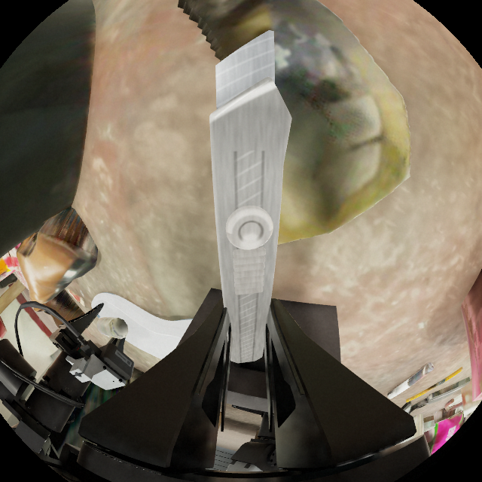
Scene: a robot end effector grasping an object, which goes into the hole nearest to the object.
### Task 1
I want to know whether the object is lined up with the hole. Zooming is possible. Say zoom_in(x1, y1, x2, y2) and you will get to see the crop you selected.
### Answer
zoom_in(180, 250, 320, 390)
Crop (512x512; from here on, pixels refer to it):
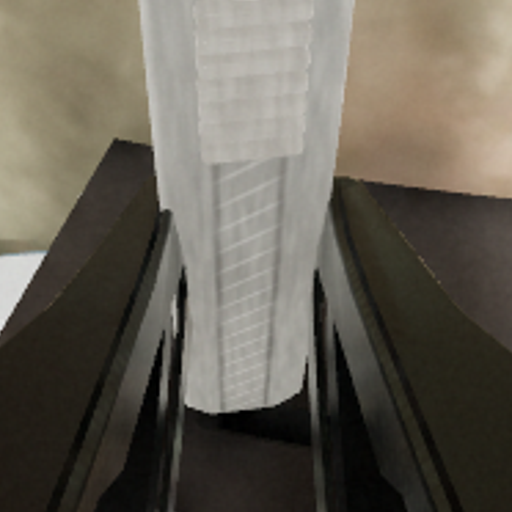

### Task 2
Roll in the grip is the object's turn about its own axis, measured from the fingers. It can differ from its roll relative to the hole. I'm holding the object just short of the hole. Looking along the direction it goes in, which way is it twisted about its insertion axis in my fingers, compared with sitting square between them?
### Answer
Counterclockwise

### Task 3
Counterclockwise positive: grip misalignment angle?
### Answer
+8.7°

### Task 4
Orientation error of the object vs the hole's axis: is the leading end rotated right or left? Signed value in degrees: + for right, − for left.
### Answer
-0.7

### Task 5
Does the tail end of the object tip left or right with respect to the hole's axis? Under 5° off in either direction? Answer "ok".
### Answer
ok

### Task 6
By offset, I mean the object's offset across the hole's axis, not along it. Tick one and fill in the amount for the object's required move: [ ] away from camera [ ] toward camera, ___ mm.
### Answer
Toward camera, 3.8 mm

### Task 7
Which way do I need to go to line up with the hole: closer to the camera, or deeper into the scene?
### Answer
Closer to the camera.

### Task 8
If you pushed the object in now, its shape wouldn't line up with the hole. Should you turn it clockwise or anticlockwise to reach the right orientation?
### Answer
Turn it clockwise.

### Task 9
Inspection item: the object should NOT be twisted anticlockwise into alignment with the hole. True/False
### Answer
True

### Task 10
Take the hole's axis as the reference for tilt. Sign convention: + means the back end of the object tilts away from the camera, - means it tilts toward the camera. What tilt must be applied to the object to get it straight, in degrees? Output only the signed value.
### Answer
+3.8

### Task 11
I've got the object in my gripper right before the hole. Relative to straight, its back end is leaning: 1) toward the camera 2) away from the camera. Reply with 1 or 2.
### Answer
1

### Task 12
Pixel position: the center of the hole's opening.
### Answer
(271, 421)

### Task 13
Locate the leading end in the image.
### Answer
(241, 397)

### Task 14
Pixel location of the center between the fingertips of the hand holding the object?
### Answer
(246, 216)

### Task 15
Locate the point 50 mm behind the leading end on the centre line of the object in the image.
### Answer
(245, 240)

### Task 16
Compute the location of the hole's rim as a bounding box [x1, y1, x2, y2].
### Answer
[208, 393, 334, 449]

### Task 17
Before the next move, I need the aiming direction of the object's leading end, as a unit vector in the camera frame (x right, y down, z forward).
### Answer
[0.01, 0.85, 0.53]

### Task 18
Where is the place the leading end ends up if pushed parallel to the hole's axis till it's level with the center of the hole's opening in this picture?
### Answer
(241, 403)

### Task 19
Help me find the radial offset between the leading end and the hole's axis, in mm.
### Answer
6.9 mm
